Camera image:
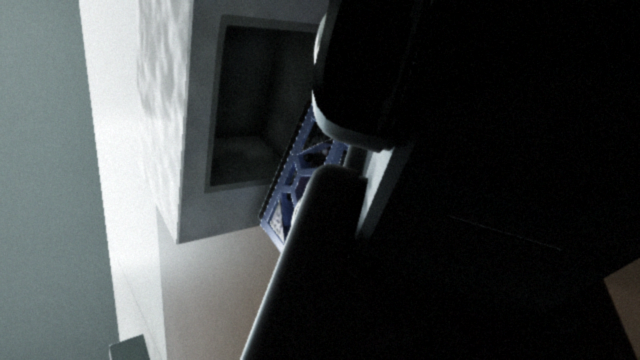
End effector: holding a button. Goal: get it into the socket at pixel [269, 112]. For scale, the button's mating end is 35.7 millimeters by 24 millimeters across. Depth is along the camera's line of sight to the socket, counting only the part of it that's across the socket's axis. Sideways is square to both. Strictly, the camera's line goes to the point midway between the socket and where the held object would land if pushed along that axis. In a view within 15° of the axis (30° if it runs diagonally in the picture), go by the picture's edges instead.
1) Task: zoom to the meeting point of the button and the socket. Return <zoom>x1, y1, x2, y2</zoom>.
<zoom>100, 0, 440, 340</zoom>
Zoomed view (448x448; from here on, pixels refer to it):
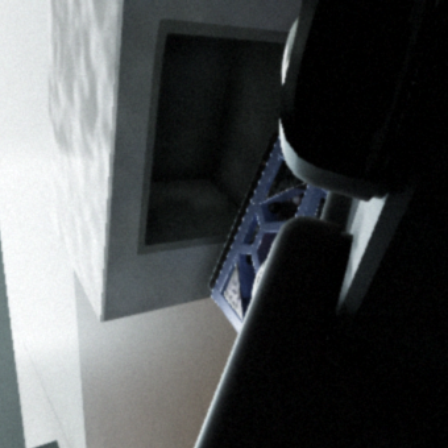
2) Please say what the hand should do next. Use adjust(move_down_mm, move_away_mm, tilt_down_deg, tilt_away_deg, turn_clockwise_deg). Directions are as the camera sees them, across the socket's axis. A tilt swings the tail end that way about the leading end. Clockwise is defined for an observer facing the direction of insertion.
adjust(-2.5, -21.3, 0, 0, -13)
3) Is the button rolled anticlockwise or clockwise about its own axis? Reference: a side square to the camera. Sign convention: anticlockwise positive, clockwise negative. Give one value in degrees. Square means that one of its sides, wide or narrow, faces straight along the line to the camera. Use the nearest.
26
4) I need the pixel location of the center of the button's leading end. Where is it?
(279, 216)
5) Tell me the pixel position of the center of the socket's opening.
(223, 148)
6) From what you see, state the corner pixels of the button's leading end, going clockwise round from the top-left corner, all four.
(272, 125), (351, 148), (284, 285), (204, 286)
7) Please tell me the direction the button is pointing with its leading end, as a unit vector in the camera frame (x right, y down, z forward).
[-0.57, -0.53, 0.63]
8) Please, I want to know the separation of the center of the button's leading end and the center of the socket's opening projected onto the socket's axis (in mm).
1.0
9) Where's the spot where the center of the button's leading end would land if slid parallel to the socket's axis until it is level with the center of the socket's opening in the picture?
(276, 213)
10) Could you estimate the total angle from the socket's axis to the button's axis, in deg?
0
